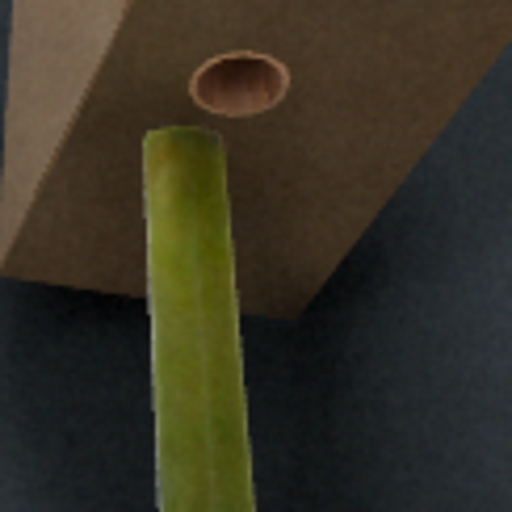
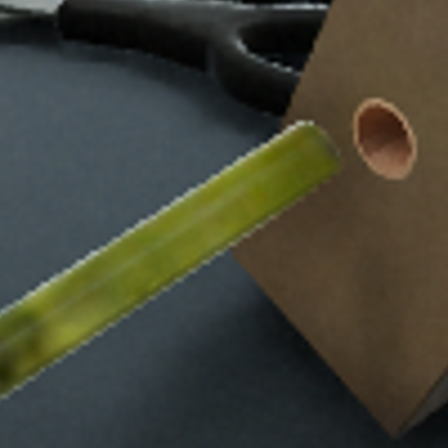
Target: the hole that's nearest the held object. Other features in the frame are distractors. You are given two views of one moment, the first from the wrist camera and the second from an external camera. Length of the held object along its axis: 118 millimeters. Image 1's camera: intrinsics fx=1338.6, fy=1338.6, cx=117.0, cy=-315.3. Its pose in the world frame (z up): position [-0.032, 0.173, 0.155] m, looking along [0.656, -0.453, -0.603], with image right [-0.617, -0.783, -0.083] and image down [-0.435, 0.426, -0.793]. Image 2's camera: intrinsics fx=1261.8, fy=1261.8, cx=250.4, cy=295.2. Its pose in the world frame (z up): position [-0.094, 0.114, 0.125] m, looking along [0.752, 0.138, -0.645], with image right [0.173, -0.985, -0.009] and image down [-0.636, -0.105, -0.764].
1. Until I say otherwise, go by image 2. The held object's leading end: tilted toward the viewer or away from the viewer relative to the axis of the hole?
Toward
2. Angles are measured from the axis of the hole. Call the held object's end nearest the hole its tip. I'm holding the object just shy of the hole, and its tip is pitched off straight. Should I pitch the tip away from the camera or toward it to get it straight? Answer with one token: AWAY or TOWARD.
AWAY
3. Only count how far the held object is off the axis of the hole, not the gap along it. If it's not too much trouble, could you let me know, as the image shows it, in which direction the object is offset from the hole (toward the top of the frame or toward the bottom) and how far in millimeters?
Toward the top of the frame, 2.8 mm
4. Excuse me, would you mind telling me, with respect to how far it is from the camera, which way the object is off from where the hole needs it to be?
Too far from the camera
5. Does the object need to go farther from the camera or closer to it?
Closer to the camera, by 5.4 mm.
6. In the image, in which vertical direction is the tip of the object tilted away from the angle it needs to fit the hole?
Up
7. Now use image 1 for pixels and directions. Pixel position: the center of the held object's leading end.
(182, 131)
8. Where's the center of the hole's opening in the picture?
(239, 84)
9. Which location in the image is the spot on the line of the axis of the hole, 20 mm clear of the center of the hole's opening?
(260, 283)
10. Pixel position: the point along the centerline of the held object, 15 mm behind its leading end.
(190, 293)
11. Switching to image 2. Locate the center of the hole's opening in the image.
(383, 139)
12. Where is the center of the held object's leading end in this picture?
(325, 143)
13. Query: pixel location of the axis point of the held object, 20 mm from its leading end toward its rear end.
(196, 230)
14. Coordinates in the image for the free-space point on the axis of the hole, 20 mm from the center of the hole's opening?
(256, 210)
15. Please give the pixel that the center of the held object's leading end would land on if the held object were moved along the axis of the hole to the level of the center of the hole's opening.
(346, 132)
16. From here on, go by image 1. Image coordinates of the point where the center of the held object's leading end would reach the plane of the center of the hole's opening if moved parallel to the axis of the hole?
(180, 99)
